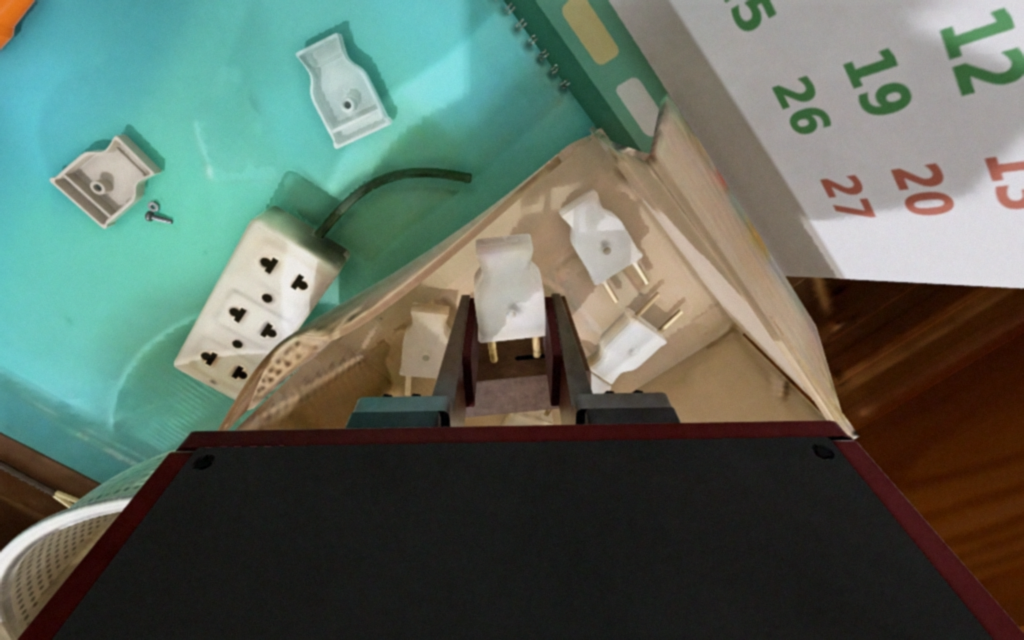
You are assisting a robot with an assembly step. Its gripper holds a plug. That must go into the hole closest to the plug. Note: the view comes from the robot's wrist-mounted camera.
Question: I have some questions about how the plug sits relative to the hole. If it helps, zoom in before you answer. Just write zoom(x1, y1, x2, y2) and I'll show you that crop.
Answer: zoom(390, 200, 640, 450)
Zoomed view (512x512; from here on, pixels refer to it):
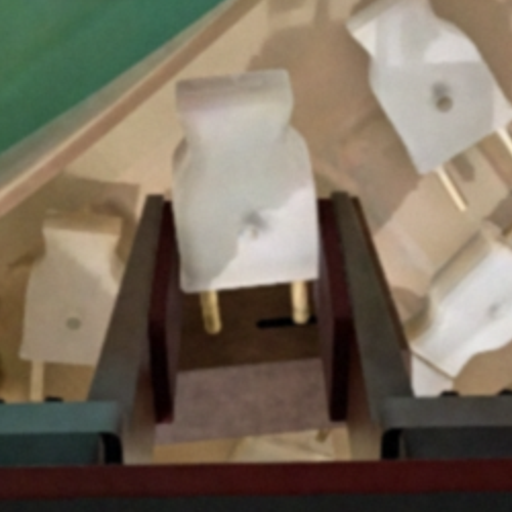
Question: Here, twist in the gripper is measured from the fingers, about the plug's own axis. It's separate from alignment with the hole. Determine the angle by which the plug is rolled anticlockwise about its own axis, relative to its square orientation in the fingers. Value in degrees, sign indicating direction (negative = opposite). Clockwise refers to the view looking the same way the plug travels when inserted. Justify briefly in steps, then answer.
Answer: Across its leading end, its midline runs from (206, 329) to (308, 318)
Square in the fingers, that would run from (206, 327) to (308, 320)
So it's rolled about 3° anticlockwise
Final answer: 3
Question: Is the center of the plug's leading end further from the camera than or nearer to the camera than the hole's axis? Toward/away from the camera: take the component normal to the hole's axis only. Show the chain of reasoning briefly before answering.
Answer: Leading end at (257, 324), hole at (307, 319)
Gap along the axis ≈ 1.7 mm
Pushed straight in, it lands at (257, 330)
Its miss has a component of 7.0 px nearer to the camera
Scale that way ≈ 2.47 px/mm
Offset = 7.0 / 2.47 = 2.8 mm
Final answer: nearer
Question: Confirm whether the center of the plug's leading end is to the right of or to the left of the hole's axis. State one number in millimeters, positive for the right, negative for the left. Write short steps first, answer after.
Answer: Leading end at (257, 324), hole at (307, 319)
Gap along the axis ≈ 1.7 mm
Pushed straight in, it lands at (257, 330)
Its miss has a component of 50.7 px to the left
Scale that way ≈ 4.53 px/mm
Offset = 50.7 / 4.53 = 11.2 mm
Final answer: -11.2
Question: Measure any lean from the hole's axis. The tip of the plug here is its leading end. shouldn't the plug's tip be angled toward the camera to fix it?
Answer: yes
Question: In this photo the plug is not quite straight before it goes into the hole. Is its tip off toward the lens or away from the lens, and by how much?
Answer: Away from the lens, 14°
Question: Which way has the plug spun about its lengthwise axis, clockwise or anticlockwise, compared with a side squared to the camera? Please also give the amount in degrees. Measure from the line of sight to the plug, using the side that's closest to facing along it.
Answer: clockwise, 1°
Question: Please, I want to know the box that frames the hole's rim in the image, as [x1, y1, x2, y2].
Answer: [255, 310, 361, 329]
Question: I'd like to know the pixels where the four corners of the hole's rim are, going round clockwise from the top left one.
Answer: (255, 320), (358, 310), (361, 319), (255, 329)
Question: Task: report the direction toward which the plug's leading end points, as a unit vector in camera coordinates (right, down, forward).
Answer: [0.08, 0.74, 0.66]
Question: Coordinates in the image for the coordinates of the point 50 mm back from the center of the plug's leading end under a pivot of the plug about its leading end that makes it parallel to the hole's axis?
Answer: (236, 107)
